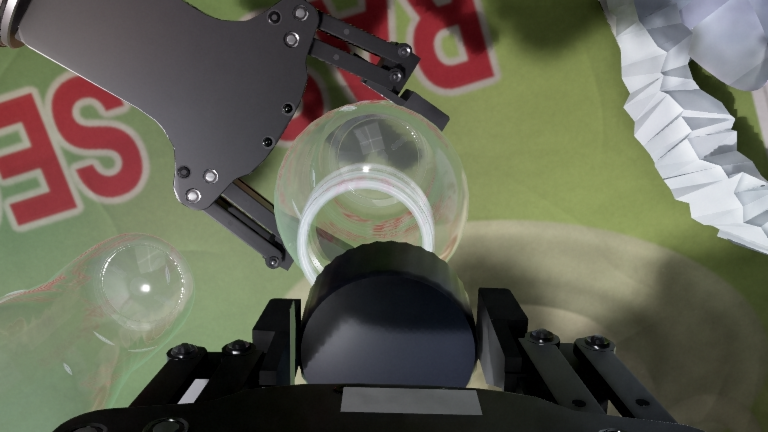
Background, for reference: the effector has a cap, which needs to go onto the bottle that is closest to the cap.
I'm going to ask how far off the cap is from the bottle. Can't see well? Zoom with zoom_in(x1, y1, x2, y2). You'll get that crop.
zoom_in(180, 2, 610, 432)
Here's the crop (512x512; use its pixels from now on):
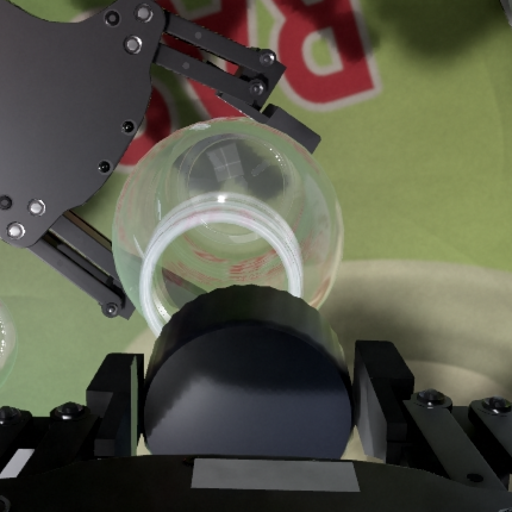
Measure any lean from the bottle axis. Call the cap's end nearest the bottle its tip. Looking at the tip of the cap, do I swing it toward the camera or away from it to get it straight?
Away
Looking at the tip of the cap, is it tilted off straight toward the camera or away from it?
Toward
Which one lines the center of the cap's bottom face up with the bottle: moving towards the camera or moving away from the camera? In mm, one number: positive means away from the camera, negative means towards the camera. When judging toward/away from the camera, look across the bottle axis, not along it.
-16.6
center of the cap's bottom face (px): [247, 375]
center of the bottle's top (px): [220, 291]
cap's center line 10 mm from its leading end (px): [247, 400]
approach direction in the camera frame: [0.00, -0.19, 0.98]
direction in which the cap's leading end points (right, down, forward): [0.01, -0.32, 0.95]
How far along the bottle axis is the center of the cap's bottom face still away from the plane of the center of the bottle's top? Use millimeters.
Can't tell exactly from nearly end-on: roughly 0 to 10 mm. A side view would settle it.
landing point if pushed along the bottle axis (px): [247, 369]
